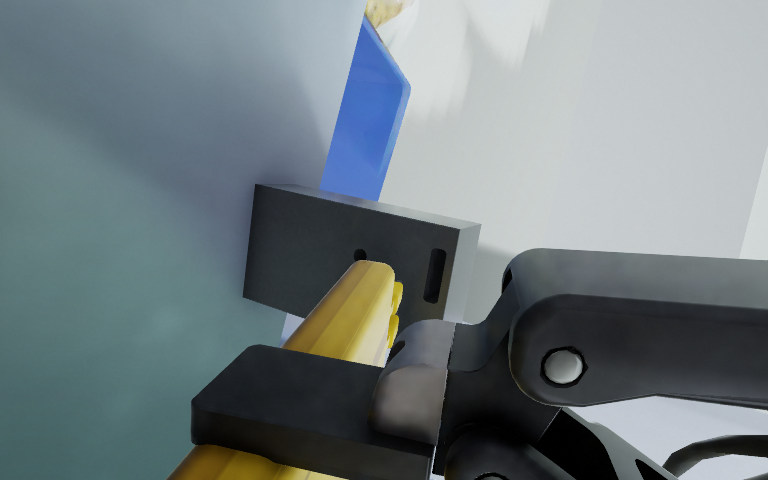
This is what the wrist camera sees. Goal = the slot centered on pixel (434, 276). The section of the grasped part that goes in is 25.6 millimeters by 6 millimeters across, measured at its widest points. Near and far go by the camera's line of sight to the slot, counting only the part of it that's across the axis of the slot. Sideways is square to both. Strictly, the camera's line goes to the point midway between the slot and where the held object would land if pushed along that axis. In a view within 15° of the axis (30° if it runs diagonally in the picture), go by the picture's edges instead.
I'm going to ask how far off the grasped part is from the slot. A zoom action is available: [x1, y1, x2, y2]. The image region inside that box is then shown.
[260, 180, 490, 410]
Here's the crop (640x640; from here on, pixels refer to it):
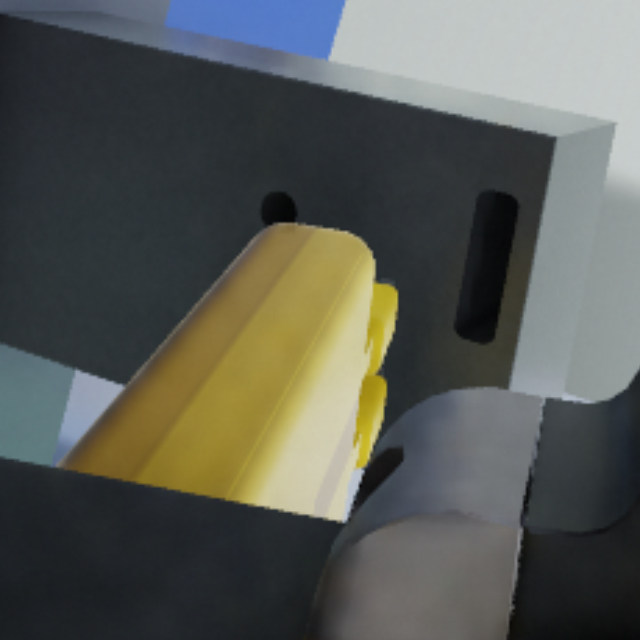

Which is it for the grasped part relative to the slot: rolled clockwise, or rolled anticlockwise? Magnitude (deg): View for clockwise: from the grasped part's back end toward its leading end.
2° anticlockwise

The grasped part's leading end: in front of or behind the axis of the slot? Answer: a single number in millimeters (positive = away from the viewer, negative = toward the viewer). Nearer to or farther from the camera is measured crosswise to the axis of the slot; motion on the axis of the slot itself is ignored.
19.1

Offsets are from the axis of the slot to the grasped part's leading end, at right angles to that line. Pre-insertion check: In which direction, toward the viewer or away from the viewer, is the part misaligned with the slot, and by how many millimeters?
Away from the viewer, 19.1 mm

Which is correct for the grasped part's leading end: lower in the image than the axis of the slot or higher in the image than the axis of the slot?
Lower

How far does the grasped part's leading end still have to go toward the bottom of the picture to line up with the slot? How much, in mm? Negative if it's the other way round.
-3.4

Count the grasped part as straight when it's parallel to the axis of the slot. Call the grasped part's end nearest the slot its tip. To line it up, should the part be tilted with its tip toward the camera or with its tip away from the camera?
Tilt it 11° with its tip toward the camera.

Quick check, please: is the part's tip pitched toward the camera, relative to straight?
No
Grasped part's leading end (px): [380, 340]
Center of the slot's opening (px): [486, 267]
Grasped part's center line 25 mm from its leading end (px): [357, 394]
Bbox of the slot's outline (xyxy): [452, 186, 521, 347]
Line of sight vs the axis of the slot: 22°
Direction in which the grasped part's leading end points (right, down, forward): [0.17, -0.21, 0.96]
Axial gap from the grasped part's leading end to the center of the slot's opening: 11.5 mm
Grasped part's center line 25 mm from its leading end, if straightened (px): [314, 374]
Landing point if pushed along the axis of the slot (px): [406, 327]
